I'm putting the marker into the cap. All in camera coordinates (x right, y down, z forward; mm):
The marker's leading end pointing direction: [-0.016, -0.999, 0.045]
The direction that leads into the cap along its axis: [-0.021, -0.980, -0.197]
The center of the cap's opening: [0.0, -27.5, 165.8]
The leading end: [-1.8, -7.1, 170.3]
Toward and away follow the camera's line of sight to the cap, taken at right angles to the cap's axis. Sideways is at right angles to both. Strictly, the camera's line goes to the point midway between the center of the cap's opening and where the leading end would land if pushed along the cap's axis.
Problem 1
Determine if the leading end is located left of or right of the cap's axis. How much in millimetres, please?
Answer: 2.3 mm left
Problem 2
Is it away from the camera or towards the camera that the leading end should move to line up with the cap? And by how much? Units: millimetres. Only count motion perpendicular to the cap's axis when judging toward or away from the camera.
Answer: 0.4 mm towards
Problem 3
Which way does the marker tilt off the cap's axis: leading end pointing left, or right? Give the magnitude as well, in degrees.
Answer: 0.4 deg right
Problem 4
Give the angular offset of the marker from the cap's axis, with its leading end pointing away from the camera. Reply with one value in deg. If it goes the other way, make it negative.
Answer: 14.0
